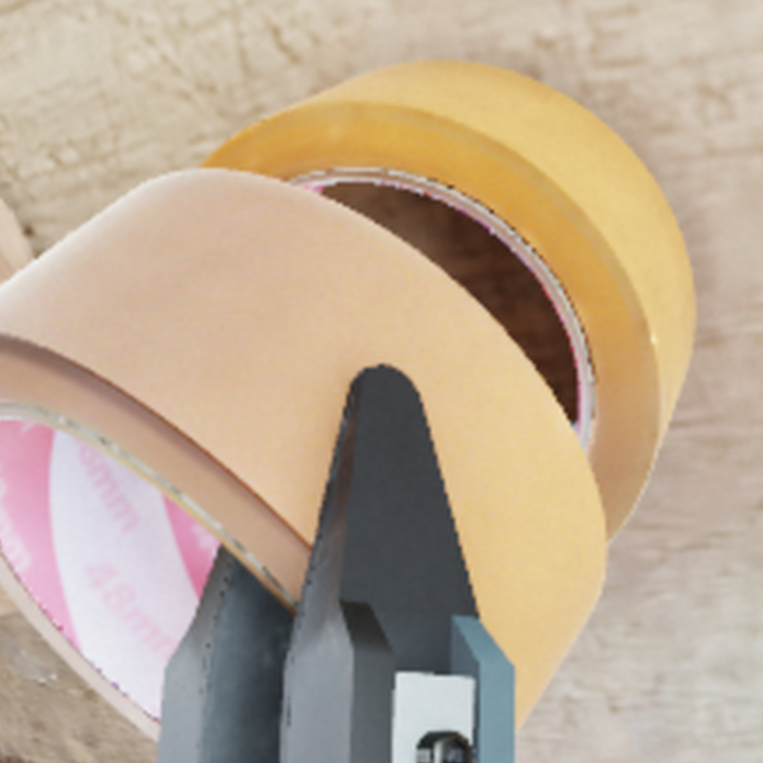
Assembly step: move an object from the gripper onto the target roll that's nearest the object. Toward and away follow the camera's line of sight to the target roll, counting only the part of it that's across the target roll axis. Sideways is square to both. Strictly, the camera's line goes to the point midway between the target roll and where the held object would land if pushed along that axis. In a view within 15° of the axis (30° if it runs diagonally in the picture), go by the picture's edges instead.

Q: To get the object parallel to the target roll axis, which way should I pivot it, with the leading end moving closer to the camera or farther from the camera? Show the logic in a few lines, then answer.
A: If it were straight, the object would be seen about 40° from end-on
It's seen about 58° from end-on
Its rear end leans 58 - 40 = 18° farther from the camera, so its leading end points closer to the camera
So: Farther
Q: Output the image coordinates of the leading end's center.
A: (320, 446)
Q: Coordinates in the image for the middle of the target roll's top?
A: (379, 381)
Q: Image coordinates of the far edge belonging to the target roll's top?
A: (243, 526)
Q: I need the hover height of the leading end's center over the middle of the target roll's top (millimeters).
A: 24.2 mm
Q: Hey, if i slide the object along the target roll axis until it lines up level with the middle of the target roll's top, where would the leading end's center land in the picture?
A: (378, 384)
